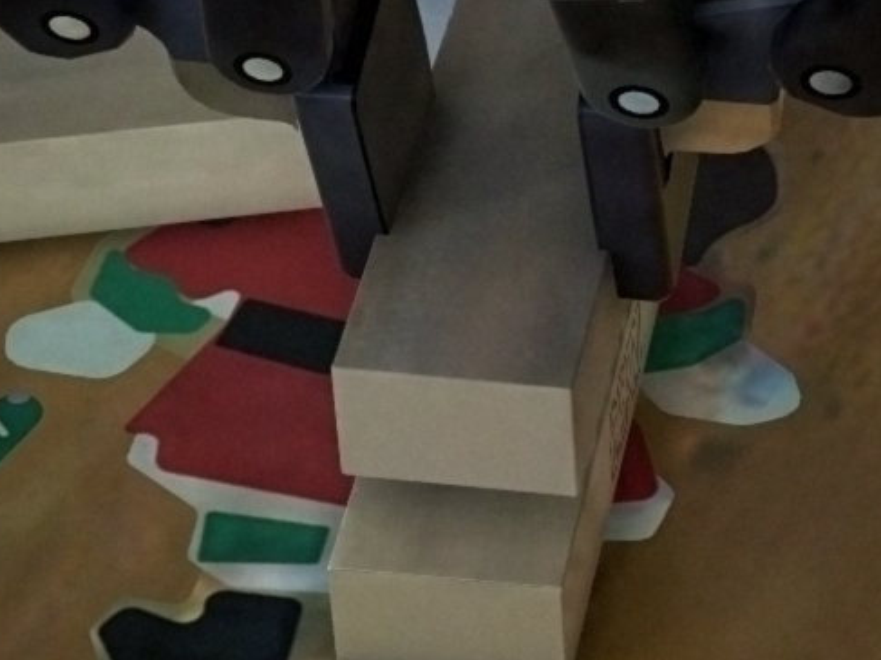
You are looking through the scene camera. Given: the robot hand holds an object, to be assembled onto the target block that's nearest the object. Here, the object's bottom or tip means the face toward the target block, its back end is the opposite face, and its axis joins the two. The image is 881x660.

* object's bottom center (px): (529, 244)
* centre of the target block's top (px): (510, 339)
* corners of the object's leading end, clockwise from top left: (487, 22), (697, 38), (577, 498), (340, 475)
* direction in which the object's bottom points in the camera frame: [0.05, 0.77, 0.64]
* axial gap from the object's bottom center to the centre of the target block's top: 11 mm
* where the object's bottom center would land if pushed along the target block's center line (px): (534, 321)

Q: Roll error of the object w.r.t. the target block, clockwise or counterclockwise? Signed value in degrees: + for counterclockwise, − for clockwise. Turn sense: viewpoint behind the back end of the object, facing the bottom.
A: -1

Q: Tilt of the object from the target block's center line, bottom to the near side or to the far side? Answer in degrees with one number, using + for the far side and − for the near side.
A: 1

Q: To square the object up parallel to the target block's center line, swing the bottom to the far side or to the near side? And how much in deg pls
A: 1° to the near side

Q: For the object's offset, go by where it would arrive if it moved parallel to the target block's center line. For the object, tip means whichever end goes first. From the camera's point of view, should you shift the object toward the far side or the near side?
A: The near side

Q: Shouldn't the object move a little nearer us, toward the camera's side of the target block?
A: Yes
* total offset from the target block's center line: 4 mm
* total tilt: 1°
